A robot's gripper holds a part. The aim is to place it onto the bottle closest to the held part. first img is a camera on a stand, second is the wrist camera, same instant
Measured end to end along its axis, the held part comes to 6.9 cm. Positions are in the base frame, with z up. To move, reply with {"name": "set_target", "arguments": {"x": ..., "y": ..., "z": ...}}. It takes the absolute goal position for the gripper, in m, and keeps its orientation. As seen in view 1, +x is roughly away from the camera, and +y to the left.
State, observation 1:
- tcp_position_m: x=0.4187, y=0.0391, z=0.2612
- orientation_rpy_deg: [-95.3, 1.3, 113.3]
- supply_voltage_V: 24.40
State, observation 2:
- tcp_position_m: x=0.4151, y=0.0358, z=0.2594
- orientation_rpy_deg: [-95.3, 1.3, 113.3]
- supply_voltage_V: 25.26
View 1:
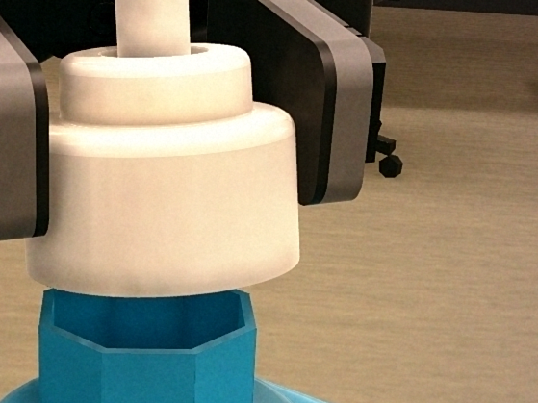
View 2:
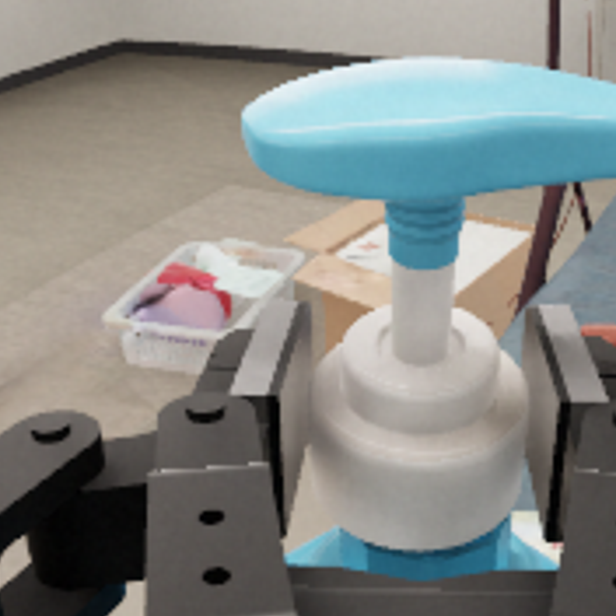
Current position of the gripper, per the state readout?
x=0.4151, y=0.0358, z=0.2594

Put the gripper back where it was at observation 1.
{"name": "set_target", "arguments": {"x": 0.4187, "y": 0.0391, "z": 0.2612}}
